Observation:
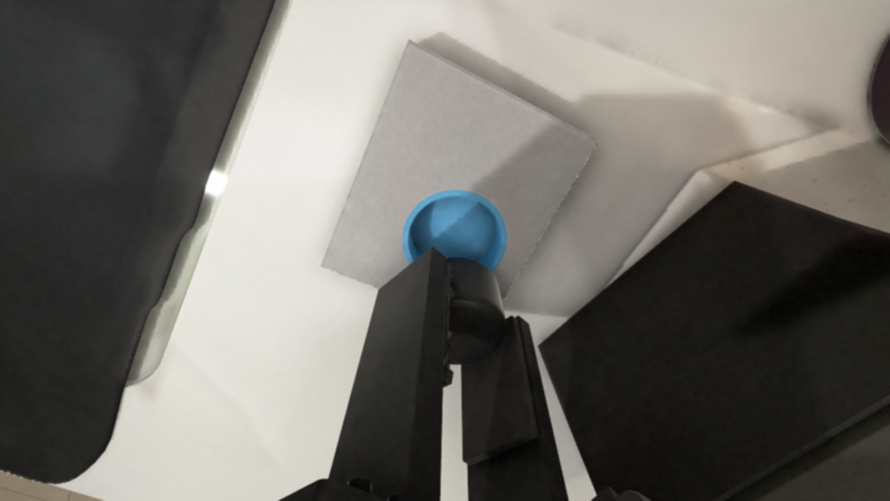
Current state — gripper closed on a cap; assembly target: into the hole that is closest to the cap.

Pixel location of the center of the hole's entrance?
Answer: [454, 241]

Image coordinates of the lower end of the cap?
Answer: [455, 291]

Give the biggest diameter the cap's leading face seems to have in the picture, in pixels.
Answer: 86

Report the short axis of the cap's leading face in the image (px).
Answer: 66

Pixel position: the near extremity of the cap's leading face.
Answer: [450, 256]

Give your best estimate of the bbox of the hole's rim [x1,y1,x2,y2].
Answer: [408, 195, 501, 282]

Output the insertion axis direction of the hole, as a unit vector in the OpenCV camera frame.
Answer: [-0.02, -0.39, 0.92]

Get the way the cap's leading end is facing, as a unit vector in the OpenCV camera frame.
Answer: [-0.03, -0.57, 0.82]

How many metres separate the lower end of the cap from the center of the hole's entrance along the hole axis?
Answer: 0.007 m

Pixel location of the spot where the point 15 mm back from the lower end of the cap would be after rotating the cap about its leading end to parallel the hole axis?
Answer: [457, 311]

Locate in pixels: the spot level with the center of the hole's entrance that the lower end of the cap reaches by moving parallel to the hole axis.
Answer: [454, 282]

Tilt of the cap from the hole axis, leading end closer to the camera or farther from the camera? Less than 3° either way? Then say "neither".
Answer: closer

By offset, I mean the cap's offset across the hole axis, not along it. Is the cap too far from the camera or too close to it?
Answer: Too far from the camera, by 18 mm.

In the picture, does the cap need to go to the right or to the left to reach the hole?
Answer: It needs to go to the right.

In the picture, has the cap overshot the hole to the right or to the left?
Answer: It has overshot to the left.
